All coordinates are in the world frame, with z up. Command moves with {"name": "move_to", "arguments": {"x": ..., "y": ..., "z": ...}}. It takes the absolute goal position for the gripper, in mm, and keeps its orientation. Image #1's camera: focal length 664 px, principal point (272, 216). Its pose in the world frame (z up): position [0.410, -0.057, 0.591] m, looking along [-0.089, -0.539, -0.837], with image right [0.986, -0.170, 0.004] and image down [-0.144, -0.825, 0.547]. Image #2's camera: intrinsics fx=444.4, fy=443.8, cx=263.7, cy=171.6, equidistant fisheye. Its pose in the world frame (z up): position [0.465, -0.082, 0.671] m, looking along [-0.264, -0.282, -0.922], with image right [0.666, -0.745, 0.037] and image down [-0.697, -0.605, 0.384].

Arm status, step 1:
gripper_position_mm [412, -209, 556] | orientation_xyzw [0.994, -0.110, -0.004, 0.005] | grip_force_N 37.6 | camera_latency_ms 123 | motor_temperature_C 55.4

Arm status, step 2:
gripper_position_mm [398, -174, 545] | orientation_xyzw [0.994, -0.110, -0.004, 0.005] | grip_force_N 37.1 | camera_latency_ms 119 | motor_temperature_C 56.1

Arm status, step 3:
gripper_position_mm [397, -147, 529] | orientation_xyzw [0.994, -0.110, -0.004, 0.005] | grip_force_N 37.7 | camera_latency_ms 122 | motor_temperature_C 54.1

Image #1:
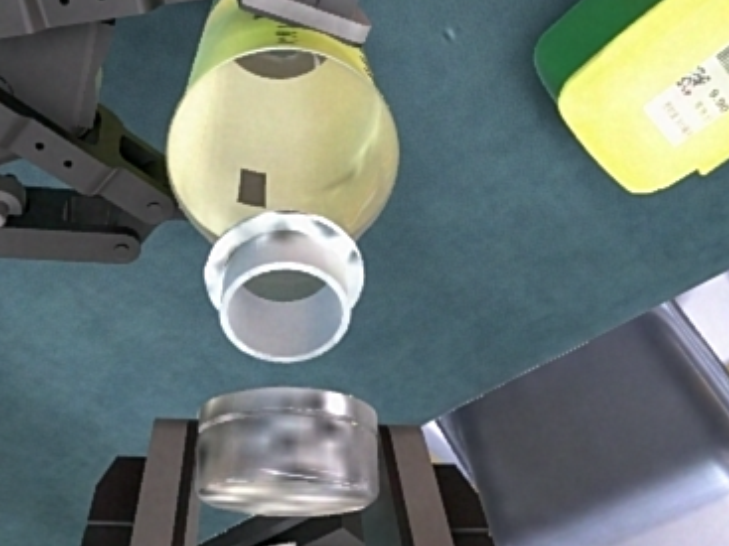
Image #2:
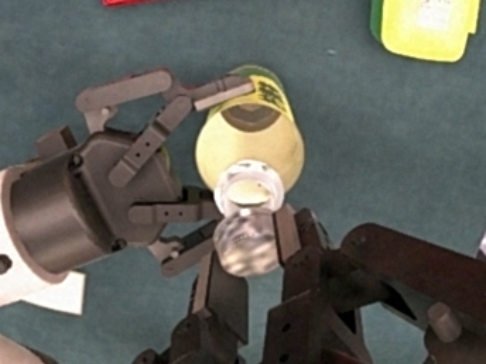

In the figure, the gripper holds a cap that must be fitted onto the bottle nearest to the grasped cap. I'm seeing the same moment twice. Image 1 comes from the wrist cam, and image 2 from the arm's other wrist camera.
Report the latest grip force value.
37.7 N

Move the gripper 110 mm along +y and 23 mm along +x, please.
{"name": "move_to", "arguments": {"x": 420, "y": -37, "z": 529}}

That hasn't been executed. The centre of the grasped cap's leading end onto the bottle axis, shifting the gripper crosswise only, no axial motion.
{"name": "move_to", "arguments": {"x": 397, "y": -147, "z": 529}}

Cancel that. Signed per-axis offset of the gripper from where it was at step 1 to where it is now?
[-15, 62, -27]
